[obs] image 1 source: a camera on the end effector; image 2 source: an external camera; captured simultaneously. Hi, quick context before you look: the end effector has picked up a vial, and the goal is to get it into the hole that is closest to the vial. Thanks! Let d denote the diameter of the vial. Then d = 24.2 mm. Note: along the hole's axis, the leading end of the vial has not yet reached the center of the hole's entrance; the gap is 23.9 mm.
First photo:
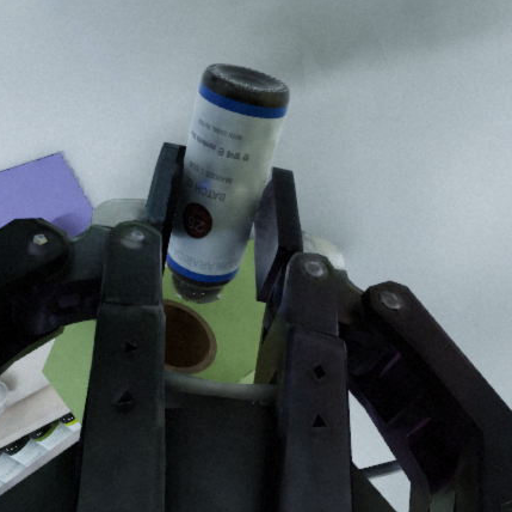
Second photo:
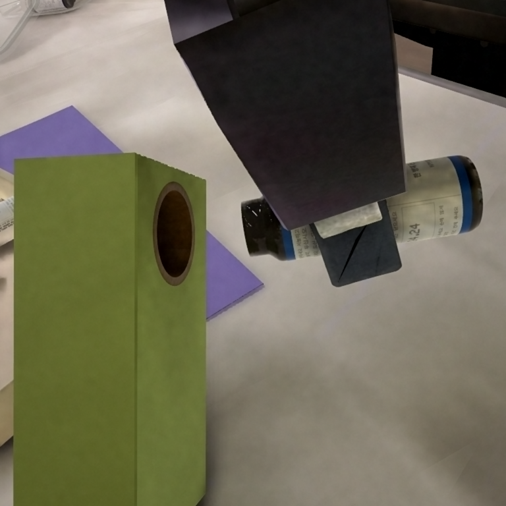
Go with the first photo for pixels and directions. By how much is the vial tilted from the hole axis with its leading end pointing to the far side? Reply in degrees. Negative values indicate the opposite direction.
4

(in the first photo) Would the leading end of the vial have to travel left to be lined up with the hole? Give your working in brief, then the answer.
Leading end at [196, 284], hole at [173, 333]
Gap along the axis ≈ 23.9 mm
Pushed straight in, it lands at [168, 333]
Its miss has a component of 4.3 px left
Scale that way ≈ 2.82 px/mm
Offset = 4.3 / 2.82 = 1.5 mm
So: no

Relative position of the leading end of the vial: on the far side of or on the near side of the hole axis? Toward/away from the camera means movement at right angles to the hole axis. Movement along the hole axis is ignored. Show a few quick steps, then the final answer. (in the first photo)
The first photo: leading end at [196, 284], hole at [173, 333]
The second photo: leading end at [246, 229], hole at [175, 233]
Let g be the gap along the axis, d the offset away from the first photo's camera, and s the offset to the right in the first photo
s ≈ -1.5 mm
In the first photo it looks 17.2 mm out along the axis: 0.74 g + 0.67 d = 17.2
In the second photo it looks -1.3 mm across the axis (down is positive): 0.92 d + 0.38 s = -1.3
Solving: g = 24.0 mm, d = -0.8 mm
So: near side

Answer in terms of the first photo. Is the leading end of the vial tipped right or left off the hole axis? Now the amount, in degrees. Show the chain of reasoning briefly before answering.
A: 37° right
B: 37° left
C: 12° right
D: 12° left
Leading end at [196, 284]
50 mm back along its center line: [231, 147]
If it were straight, that would be at [268, 159]
The difference has a component of 38.2 px left
At about 3.54 px/mm, that's 38.2 / 3.54 = 10.8 mm
Its rear end leans asin(10.8 / 50) = 12° that way, so its leading end points right
So: C

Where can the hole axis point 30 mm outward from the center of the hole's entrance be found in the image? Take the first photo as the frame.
[209, 272]

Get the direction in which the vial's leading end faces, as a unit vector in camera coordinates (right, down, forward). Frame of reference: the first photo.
[-0.25, 0.84, 0.48]

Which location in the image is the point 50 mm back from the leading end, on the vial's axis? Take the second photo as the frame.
[404, 203]

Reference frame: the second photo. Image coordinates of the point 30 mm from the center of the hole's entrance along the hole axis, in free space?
[264, 233]

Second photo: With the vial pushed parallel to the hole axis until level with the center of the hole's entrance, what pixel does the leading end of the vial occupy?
[177, 229]
